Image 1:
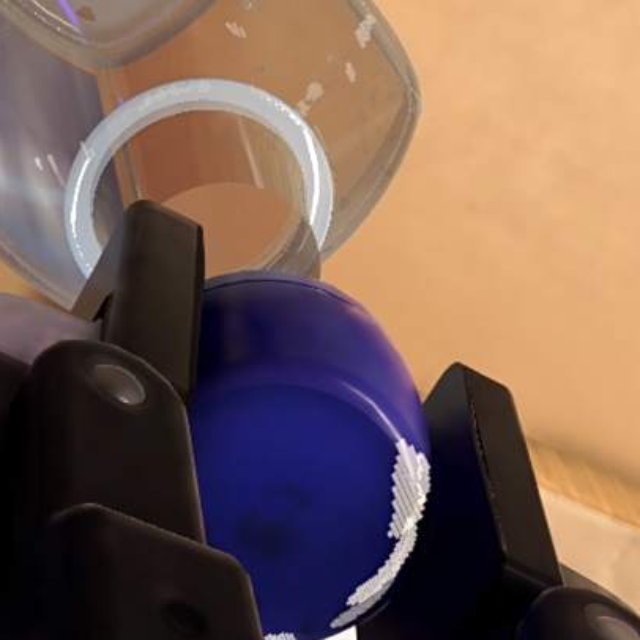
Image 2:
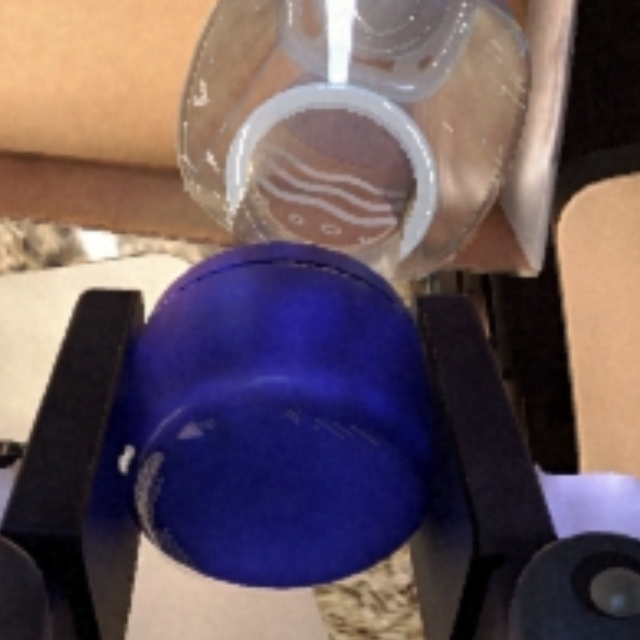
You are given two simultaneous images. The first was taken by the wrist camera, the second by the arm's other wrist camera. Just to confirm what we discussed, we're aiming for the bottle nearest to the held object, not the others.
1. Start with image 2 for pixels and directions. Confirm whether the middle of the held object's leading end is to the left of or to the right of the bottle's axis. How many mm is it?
0.4 mm left

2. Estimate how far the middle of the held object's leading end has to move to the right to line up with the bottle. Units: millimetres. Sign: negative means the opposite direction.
+0.4

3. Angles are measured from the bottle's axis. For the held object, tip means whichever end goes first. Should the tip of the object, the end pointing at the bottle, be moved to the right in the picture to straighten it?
Yes

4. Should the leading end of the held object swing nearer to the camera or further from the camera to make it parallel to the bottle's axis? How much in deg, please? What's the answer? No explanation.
1 deg further

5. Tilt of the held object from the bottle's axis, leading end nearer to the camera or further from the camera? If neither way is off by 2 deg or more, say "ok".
ok

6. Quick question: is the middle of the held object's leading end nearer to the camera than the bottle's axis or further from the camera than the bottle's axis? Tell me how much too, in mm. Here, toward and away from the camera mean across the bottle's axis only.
0.4 mm nearer

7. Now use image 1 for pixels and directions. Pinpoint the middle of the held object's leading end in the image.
x=259, y=406

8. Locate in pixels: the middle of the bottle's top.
x=221, y=276

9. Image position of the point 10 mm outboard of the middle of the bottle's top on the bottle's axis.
x=234, y=319

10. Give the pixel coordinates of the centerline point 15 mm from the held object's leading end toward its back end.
x=267, y=478

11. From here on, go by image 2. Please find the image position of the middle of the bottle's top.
x=315, y=243

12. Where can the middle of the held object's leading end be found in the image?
x=280, y=354

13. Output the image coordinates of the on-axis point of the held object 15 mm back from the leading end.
x=278, y=454

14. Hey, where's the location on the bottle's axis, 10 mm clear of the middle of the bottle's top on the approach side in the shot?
x=304, y=280

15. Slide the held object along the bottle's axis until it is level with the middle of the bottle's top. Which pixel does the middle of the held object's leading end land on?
x=313, y=240

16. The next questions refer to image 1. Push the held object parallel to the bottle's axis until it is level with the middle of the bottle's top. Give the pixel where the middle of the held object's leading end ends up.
x=221, y=280
